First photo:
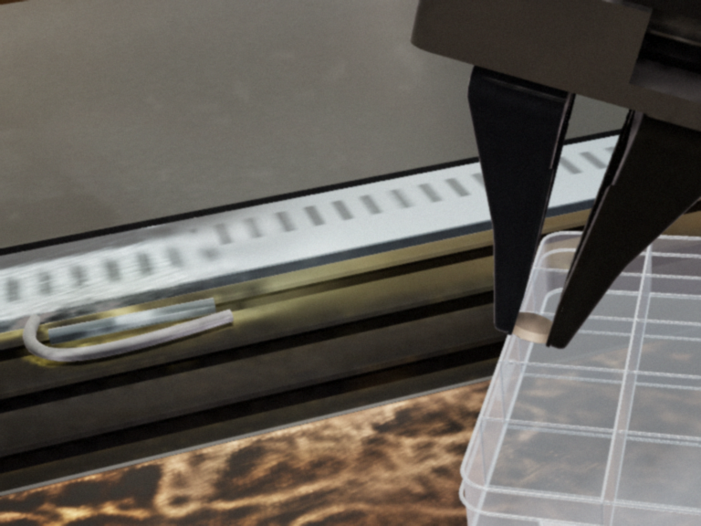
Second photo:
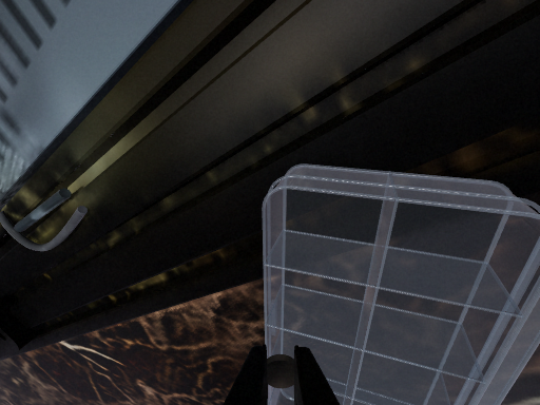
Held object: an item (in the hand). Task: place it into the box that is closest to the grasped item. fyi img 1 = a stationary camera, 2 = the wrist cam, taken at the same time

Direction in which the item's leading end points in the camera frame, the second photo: [0.05, -0.29, 0.96]
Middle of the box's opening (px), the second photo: (309, 362)
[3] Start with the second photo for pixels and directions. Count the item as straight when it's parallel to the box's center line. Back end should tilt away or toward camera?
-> away
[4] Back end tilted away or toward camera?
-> toward
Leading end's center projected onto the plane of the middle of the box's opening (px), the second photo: (282, 359)
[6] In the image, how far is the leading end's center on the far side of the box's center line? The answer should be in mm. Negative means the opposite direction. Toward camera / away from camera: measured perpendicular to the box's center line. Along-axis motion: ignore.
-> +3.8
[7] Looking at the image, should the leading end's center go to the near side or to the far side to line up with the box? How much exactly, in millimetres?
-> Near side, 3.8 mm
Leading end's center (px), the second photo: (280, 365)
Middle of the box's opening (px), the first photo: (568, 340)
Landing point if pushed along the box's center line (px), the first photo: (530, 343)
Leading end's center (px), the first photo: (530, 335)
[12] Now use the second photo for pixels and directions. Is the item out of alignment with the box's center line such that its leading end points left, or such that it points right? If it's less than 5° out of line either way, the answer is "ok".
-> Left
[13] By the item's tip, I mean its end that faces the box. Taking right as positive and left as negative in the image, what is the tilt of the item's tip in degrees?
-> -13.5°
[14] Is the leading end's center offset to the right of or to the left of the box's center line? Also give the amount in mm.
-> Left, 9.0 mm
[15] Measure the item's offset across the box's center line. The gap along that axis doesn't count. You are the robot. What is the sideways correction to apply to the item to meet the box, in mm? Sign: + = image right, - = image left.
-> +9.0 mm
